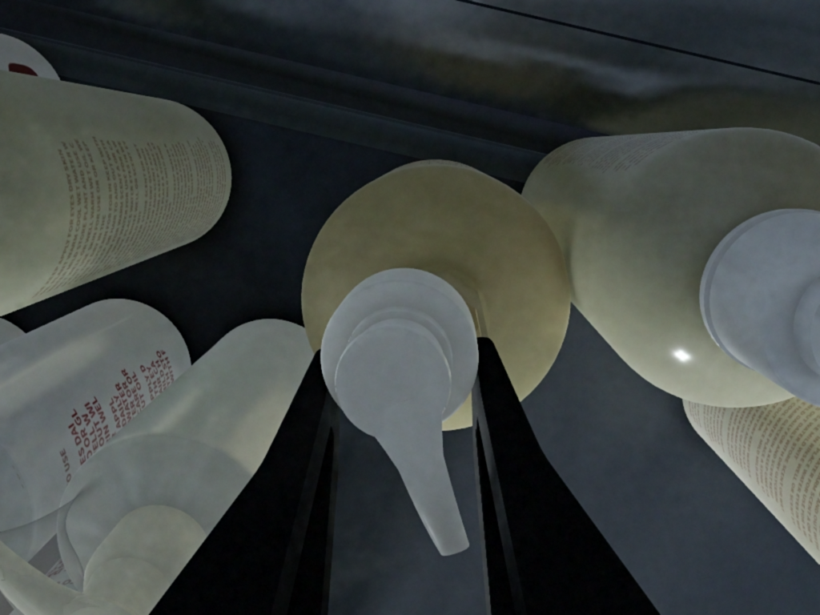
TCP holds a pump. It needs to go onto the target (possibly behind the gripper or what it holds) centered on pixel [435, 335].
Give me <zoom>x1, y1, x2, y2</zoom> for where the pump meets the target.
<zoom>270, 190, 560, 480</zoom>
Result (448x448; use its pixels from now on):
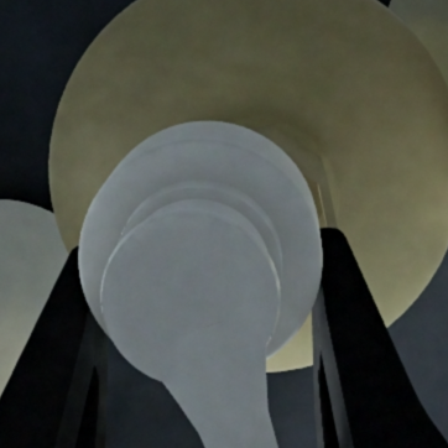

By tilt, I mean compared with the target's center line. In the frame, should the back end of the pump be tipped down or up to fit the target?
down

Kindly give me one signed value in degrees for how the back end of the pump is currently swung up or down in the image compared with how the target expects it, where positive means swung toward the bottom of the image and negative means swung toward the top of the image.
-4°

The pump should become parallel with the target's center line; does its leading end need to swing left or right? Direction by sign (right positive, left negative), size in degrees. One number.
0

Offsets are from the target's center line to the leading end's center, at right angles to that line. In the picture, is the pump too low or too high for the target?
It's too high in the picture.

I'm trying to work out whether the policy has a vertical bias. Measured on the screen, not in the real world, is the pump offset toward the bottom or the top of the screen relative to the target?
Top

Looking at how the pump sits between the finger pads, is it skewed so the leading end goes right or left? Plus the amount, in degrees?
Right, 1°

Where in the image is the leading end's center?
(207, 230)

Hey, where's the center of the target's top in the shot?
(255, 225)

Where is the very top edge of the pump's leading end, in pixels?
(207, 120)

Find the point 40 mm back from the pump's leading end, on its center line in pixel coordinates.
(189, 302)

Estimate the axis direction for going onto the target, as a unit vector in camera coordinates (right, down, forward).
[0.03, -0.21, 0.98]

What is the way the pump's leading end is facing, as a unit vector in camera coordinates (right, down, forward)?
[0.04, -0.14, 0.99]

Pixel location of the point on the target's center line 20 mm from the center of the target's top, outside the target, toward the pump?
(255, 264)

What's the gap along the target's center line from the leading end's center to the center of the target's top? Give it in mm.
Hard to tell when looking along the axis: probably 0 to 13 mm. A look from the side would settle it.

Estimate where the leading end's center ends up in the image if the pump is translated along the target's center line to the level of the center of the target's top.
(210, 213)

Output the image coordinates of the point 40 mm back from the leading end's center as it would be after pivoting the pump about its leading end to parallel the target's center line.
(190, 330)

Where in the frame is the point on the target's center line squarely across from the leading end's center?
(255, 243)

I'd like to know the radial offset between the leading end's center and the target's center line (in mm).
6.7 mm
